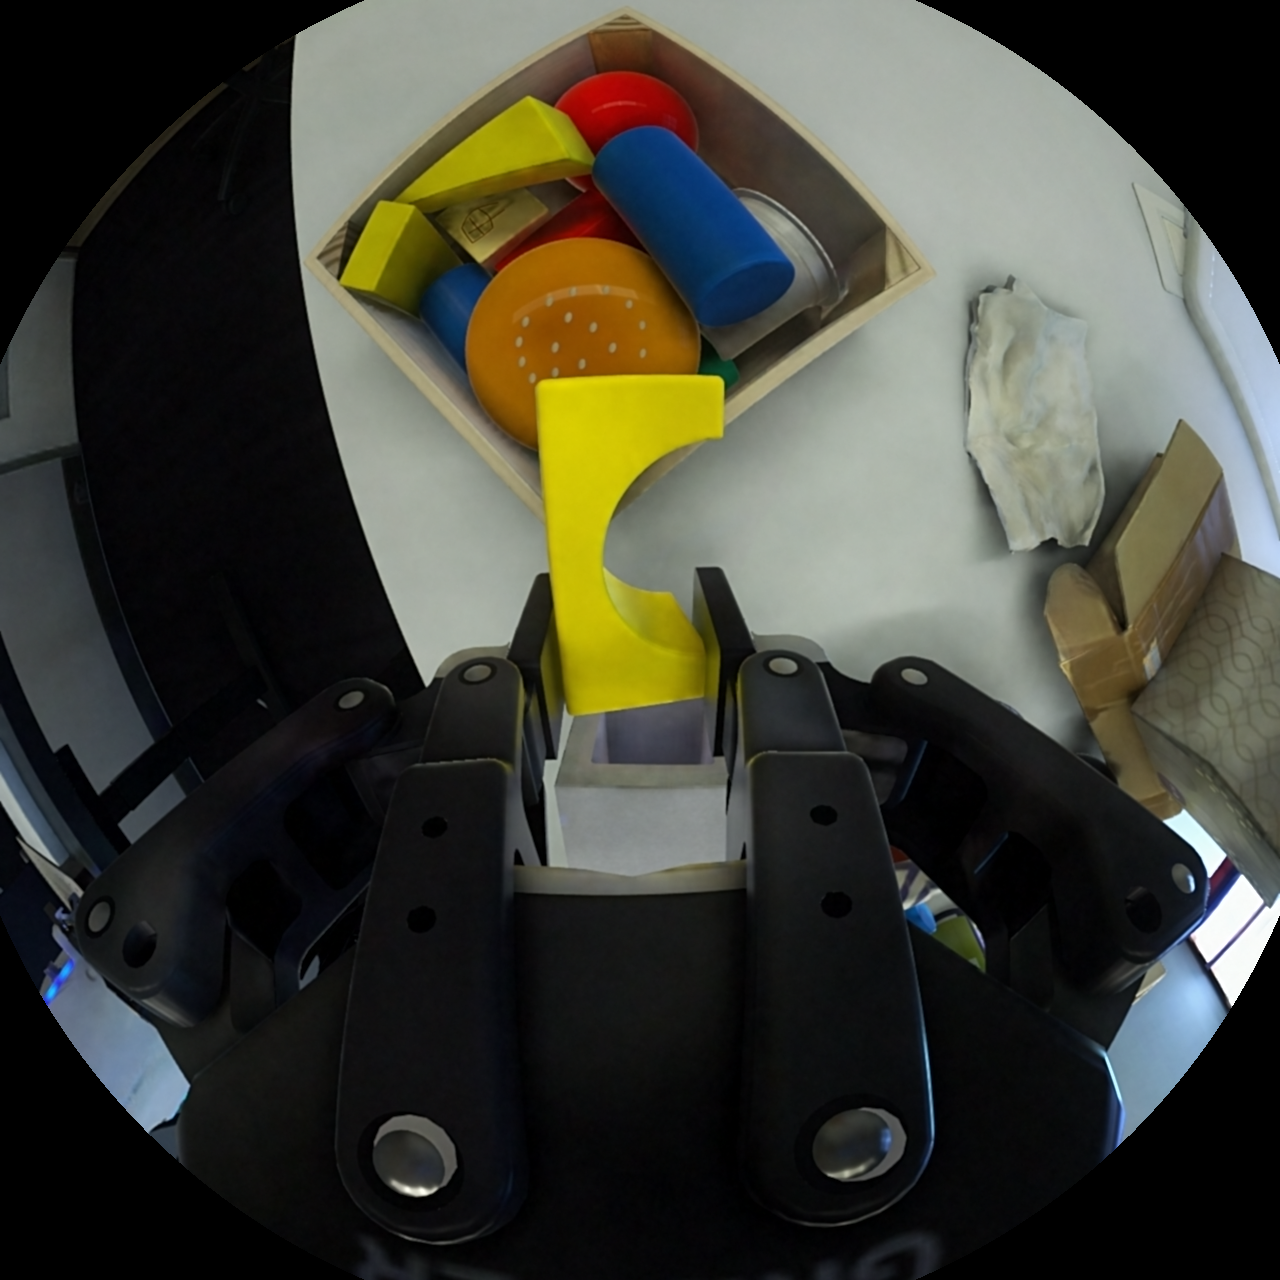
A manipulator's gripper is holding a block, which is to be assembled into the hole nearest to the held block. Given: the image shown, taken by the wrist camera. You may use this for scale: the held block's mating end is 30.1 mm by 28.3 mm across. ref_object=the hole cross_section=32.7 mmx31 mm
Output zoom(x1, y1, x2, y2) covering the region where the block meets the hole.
zoom(300, 240, 980, 920)
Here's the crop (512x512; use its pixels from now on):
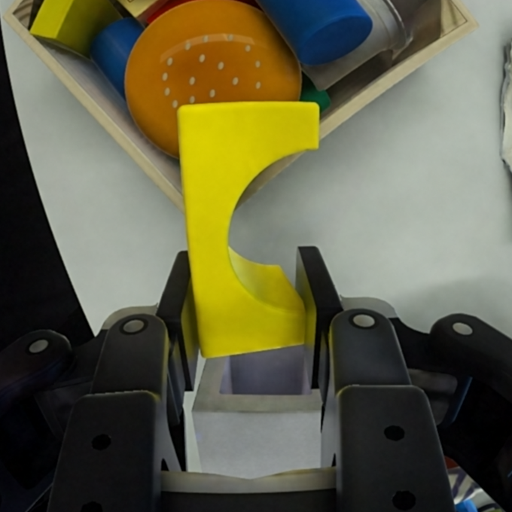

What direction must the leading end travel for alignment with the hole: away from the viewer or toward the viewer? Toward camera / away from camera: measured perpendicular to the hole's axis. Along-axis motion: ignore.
Away

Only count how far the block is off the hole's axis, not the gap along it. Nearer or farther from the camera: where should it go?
farther

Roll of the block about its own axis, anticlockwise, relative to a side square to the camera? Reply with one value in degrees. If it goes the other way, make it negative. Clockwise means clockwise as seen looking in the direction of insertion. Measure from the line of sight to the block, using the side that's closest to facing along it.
10

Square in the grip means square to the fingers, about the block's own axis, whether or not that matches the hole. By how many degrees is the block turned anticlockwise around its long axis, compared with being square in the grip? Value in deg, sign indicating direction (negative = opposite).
11

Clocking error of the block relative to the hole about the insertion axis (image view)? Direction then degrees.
CCW 15 deg

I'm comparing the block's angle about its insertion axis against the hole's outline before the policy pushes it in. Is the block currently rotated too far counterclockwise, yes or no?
Yes.

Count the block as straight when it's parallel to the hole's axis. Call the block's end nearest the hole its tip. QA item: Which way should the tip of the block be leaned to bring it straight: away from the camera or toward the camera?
The tip should be leaned 6° toward the camera.

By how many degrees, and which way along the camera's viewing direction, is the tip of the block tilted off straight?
6° away from the camera
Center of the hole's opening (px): (266, 367)
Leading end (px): (245, 321)
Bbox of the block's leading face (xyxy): [193, 291, 308, 361]
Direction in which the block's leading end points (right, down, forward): [0.02, 0.86, 0.51]
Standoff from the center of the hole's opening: 27.5 mm
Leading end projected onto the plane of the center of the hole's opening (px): (248, 396)
